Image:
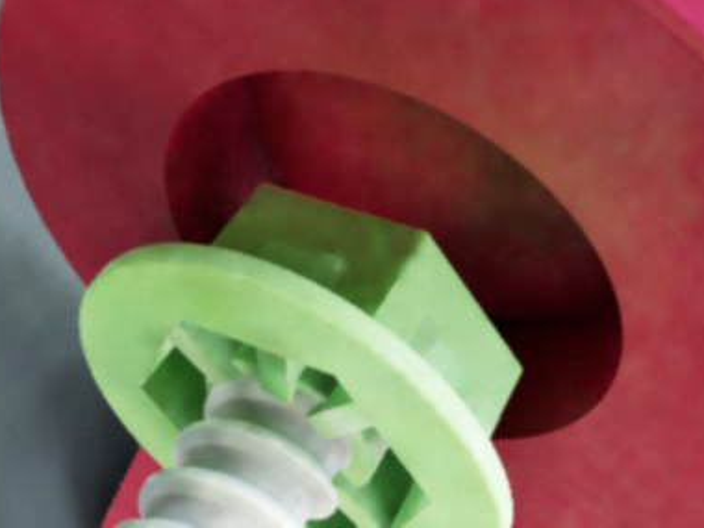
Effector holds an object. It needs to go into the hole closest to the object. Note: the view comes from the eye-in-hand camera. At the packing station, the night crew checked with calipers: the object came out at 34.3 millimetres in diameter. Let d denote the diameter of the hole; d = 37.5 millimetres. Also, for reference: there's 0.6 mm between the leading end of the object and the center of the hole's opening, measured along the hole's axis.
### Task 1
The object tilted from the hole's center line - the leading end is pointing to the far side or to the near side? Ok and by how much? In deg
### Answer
1° to the near side
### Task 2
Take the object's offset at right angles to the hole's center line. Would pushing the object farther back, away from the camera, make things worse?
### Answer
Yes
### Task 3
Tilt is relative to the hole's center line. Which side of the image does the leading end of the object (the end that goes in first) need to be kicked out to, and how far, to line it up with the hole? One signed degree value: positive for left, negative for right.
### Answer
2°
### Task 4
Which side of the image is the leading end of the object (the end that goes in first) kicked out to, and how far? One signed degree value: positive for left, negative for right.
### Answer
-2°
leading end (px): (362, 310)
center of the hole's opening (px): (379, 271)
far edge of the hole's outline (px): (313, 380)
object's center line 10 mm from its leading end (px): (297, 410)
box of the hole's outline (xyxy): [164, 69, 622, 439]
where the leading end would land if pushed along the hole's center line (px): (365, 305)
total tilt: 2°
